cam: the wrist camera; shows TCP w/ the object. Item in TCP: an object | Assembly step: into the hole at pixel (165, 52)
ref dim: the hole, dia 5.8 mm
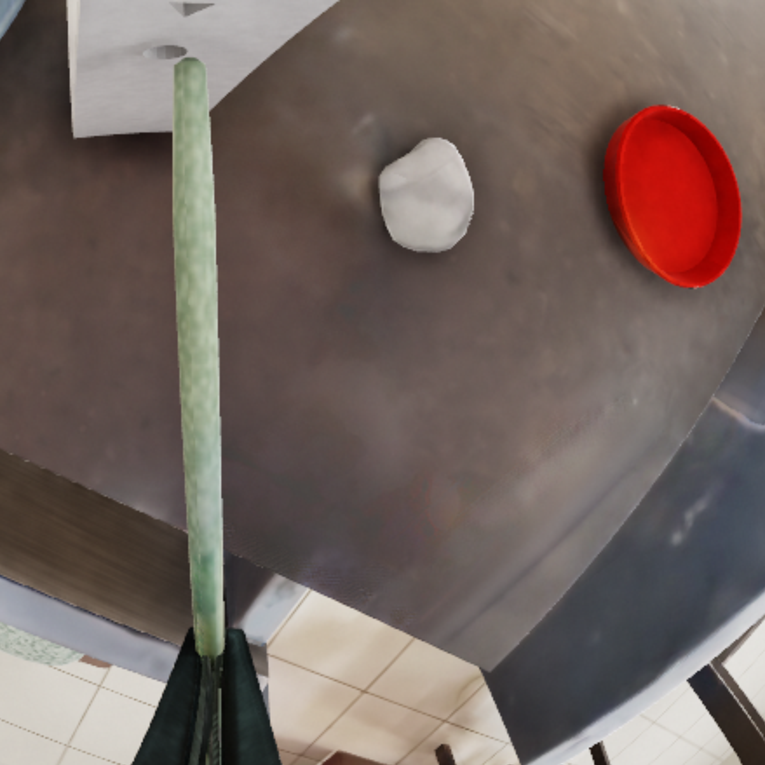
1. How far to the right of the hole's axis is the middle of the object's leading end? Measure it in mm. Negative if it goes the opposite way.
3.0
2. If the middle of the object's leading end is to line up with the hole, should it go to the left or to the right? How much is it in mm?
Left, 3.0 mm
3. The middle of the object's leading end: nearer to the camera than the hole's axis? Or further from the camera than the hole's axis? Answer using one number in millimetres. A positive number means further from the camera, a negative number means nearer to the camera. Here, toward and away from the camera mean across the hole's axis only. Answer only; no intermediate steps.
-5.3
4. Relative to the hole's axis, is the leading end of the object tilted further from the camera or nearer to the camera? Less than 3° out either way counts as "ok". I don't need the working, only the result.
ok
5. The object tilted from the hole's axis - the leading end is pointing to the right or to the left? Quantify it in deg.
Right, 1°
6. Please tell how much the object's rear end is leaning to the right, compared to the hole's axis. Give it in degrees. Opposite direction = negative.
-1
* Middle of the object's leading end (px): x=189, y=59
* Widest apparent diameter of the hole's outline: 45 px
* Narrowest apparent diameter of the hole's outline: 14 px
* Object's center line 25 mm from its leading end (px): x=194, y=240
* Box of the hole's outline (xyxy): [143, 45, 187, 59]
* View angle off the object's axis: 70°
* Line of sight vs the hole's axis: 69°
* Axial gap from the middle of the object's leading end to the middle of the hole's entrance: 3.3 mm
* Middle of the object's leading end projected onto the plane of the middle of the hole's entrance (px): x=188, y=37
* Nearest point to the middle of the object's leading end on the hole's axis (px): x=166, y=73
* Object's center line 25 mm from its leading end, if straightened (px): x=199, y=240
